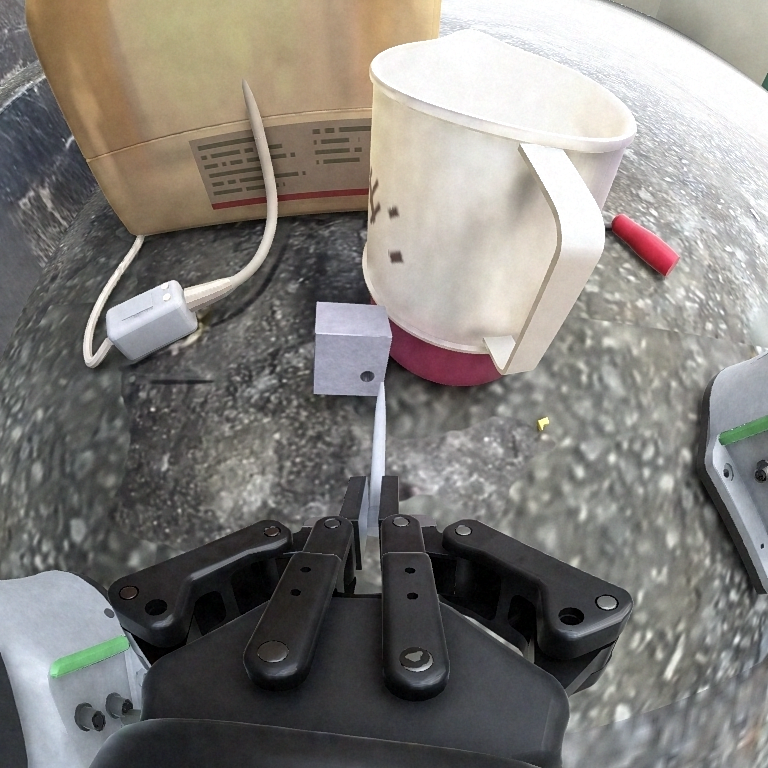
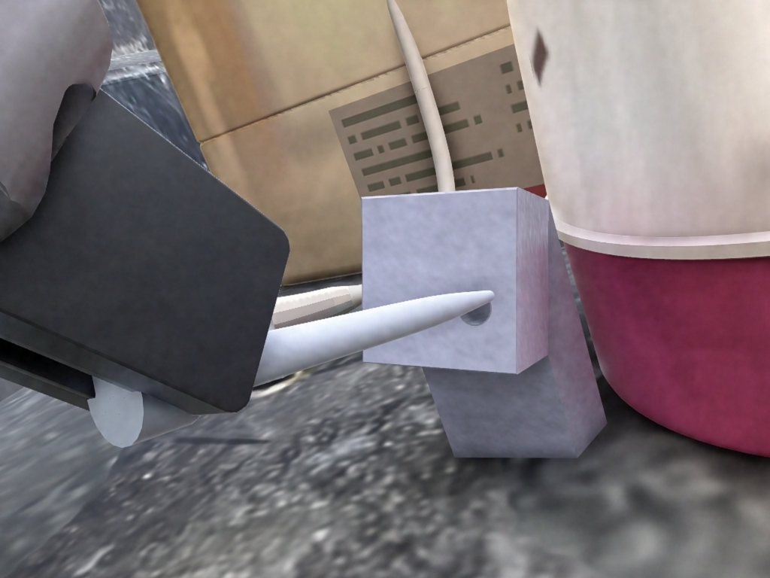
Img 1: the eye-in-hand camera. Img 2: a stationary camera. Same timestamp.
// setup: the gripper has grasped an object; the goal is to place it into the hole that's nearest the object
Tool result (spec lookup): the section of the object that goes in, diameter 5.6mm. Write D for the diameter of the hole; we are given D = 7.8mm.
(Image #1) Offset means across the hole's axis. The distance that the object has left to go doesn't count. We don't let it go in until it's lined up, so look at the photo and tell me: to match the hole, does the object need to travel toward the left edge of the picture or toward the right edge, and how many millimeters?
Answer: Toward the left edge, 7.5 mm

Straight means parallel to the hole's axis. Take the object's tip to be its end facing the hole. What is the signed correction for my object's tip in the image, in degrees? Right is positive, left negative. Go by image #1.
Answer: -8°

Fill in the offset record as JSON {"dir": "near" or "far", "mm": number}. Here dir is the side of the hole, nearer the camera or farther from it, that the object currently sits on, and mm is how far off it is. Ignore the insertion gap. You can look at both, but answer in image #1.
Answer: {"dir": "near", "mm": 1.8}

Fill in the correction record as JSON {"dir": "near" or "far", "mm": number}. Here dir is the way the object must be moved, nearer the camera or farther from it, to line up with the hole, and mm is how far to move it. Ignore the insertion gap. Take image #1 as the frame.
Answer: {"dir": "far", "mm": 1.8}

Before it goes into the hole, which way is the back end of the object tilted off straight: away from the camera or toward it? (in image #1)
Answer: The back end is tilted 2° away from the camera.
